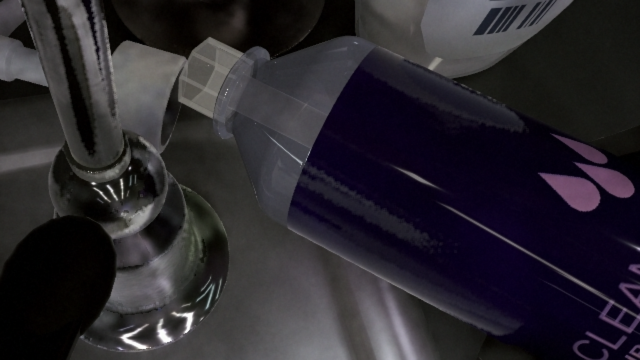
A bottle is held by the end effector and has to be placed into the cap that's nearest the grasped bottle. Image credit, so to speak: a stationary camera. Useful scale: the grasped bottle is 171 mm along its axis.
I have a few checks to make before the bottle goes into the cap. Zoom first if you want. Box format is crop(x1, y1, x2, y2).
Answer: crop(70, 0, 410, 340)
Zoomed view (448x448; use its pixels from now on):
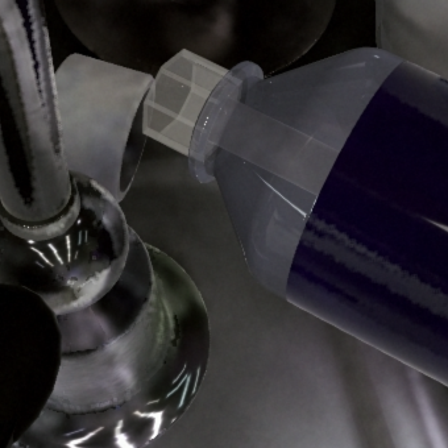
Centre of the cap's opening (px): (136, 140)
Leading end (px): (170, 95)
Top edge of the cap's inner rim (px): (151, 87)
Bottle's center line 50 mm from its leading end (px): (408, 214)
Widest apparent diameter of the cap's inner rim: 109 px
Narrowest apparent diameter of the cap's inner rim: 18 px
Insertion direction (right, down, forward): [-0.95, -0.27, -0.12]
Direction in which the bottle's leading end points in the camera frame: [-0.88, -0.45, 0.15]
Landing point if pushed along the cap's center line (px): (153, 90)
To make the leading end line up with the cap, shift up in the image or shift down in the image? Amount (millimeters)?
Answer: Down, 10 mm
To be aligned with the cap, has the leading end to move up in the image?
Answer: No
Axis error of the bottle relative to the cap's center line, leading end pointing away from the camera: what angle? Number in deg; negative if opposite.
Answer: +17
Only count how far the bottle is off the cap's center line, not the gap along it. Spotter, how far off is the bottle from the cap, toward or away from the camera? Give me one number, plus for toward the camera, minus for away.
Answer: -4 mm
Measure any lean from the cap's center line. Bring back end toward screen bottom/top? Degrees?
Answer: Toward screen top, 10°
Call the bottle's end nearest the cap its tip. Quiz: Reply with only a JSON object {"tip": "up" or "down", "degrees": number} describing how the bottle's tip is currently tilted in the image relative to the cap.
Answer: {"tip": "up", "degrees": 10}
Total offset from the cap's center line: 11 mm
